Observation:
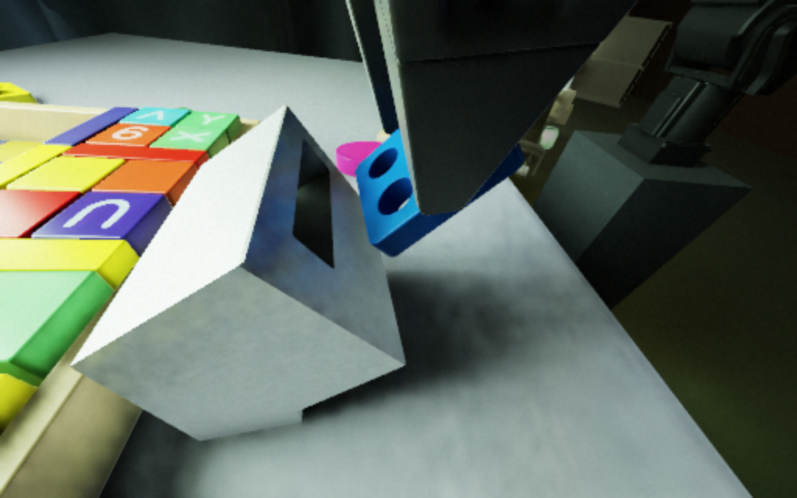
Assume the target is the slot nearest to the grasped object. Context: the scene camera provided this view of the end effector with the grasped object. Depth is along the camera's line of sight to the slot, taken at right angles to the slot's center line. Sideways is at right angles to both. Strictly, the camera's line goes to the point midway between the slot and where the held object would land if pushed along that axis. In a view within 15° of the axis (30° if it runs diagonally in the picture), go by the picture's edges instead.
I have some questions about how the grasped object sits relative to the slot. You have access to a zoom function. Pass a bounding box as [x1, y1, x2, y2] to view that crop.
[190, 80, 480, 370]
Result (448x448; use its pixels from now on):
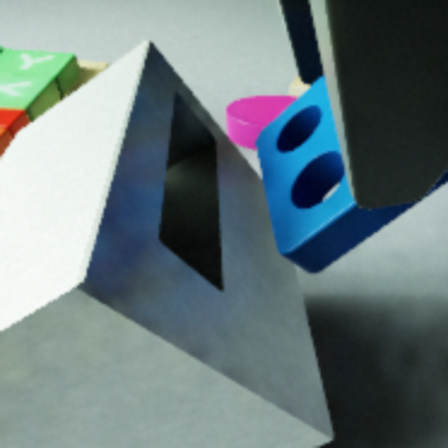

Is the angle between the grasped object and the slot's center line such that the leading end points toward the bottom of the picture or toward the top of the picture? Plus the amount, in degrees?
Down, 9°

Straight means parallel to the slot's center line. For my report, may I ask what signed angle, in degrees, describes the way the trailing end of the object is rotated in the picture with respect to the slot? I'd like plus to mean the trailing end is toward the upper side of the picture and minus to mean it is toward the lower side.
+9°

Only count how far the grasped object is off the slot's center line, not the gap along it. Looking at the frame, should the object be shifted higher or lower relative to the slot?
Higher

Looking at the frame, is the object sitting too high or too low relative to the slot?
Too low

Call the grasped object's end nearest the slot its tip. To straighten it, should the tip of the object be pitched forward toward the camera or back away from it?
The tip should be pitched forward toward the camera.

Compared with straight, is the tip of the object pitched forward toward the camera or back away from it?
The tip is pitched back away from the camera.

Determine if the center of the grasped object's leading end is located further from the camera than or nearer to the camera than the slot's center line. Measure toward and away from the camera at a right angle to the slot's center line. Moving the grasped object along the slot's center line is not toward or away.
Further

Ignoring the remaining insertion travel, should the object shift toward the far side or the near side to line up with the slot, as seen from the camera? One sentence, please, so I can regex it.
It should shift toward the near side.

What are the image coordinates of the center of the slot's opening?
(195, 174)

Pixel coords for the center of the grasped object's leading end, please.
(276, 199)

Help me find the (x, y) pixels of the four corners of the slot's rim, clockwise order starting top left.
(175, 89), (215, 138), (223, 293), (158, 240)

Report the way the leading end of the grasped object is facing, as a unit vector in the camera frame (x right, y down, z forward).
[-0.77, 0.55, 0.32]

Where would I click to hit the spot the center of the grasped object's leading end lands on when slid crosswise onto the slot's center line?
(229, 153)

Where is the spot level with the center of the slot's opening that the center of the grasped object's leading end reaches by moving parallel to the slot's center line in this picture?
(248, 216)
